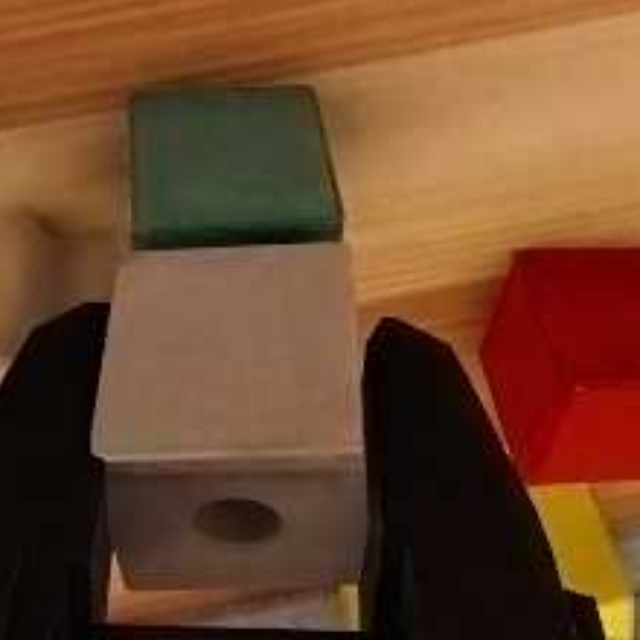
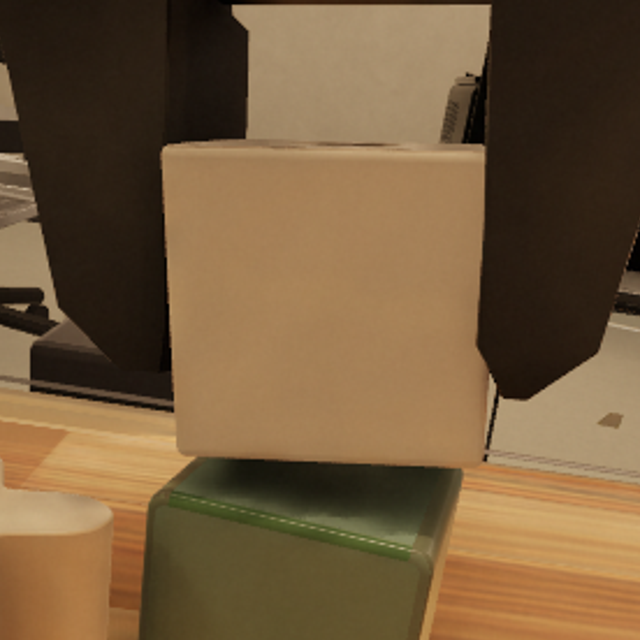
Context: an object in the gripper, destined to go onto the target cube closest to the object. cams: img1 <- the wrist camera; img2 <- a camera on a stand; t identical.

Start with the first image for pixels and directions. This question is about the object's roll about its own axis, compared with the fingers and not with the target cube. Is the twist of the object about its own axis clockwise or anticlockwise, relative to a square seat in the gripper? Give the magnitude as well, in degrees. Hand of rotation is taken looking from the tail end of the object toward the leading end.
Anticlockwise, 7°
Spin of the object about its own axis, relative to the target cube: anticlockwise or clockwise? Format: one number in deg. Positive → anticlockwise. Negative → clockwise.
8
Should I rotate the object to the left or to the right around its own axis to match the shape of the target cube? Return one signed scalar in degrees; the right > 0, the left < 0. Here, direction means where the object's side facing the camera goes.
8
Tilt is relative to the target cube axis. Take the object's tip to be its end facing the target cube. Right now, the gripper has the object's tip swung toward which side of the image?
Right
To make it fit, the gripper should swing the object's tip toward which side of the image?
Left
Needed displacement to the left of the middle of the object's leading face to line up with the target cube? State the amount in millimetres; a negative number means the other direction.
0.8
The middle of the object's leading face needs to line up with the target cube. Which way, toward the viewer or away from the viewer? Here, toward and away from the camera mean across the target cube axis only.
Away
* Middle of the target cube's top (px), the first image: (236, 299)
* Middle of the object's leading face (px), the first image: (244, 314)
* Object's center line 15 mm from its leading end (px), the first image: (240, 416)
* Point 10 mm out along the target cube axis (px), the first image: (243, 361)
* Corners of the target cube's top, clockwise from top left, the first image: (132, 235), (347, 222), (328, 355), (134, 370)
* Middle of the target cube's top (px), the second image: (323, 471)
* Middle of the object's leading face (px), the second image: (340, 420)
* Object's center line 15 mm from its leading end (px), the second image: (342, 285)
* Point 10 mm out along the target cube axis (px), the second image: (336, 385)
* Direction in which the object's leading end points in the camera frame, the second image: [-0.02, 0.93, 0.36]
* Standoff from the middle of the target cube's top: 5.1 mm
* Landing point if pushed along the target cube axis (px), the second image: (334, 462)
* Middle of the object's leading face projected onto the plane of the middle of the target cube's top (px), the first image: (240, 283)
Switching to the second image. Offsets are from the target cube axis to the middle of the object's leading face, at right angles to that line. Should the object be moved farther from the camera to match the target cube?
No
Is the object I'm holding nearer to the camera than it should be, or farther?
It's farther than it should be.
